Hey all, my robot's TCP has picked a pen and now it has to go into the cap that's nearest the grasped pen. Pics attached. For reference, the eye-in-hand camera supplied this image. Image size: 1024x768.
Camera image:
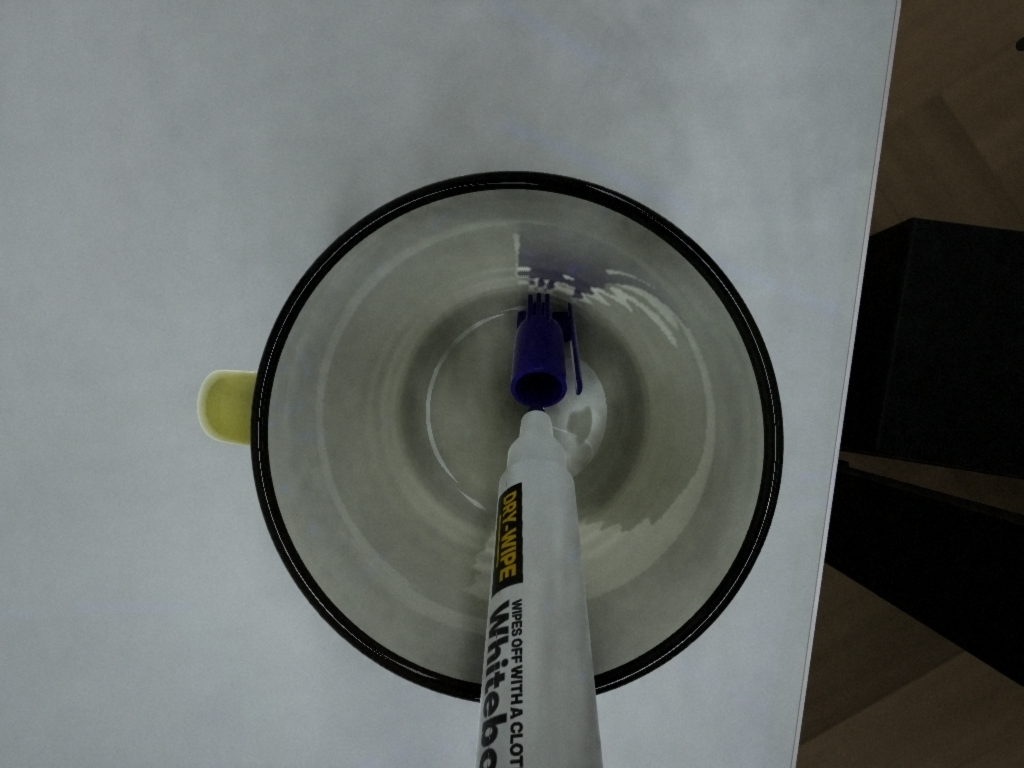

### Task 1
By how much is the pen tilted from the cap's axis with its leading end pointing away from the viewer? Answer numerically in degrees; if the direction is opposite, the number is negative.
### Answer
11

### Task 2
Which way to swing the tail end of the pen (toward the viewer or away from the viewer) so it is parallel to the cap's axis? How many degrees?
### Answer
Away, 11°

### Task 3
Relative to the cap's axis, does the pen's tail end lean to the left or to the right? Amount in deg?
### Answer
Right, 1°

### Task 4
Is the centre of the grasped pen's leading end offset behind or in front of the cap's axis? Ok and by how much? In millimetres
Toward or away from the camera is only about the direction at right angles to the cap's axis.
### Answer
In front, 5.1 mm

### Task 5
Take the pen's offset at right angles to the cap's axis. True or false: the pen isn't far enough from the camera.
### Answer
True

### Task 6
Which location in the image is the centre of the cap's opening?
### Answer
(538, 389)

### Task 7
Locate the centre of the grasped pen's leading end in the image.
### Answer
(536, 404)

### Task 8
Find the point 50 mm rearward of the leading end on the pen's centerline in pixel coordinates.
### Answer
(537, 586)

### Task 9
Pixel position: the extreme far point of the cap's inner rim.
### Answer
(538, 405)

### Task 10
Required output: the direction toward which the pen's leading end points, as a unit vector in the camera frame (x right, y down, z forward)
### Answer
[0.04, -0.54, 0.84]

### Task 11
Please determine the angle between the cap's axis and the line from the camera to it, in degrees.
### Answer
44°

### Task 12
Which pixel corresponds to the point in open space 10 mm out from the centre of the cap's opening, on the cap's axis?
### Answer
(538, 415)

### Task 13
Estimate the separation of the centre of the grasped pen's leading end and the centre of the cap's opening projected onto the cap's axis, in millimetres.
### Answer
10.7 mm

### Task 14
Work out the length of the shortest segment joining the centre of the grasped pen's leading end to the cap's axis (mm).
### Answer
5.1 mm
